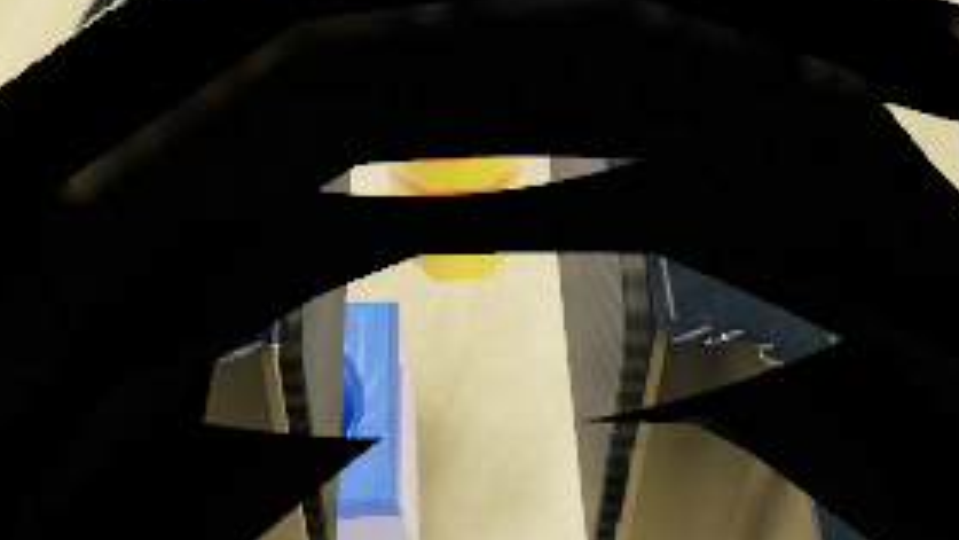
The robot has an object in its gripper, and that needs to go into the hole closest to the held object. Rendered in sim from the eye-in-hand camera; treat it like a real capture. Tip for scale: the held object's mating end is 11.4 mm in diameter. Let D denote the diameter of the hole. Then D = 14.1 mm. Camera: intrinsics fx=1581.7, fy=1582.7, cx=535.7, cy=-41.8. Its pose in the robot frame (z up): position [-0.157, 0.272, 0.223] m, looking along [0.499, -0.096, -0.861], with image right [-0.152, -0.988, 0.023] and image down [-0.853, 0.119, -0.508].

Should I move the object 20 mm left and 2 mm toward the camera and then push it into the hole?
Yes. It's already straight, so go ahead.
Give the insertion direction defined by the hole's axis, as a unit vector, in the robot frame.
[0.00, 0.00, -1.00]
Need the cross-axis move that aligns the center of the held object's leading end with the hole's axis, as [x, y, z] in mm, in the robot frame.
[-4.7, 19.9, 0.0]
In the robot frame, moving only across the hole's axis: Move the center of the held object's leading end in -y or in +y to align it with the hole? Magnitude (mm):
20 mm +y
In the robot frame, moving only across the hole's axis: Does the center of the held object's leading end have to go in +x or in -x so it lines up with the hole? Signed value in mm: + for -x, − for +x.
5
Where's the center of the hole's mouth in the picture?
(290,402)
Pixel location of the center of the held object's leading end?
(458,223)
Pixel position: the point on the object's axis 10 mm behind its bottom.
(456,180)
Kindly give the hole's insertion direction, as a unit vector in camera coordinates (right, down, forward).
[-0.02, 0.51, 0.86]
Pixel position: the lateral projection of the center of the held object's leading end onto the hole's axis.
(248,301)
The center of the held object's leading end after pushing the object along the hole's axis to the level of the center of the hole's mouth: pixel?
(464,335)
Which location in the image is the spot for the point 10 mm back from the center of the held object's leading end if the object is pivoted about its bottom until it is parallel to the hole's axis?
(456,182)
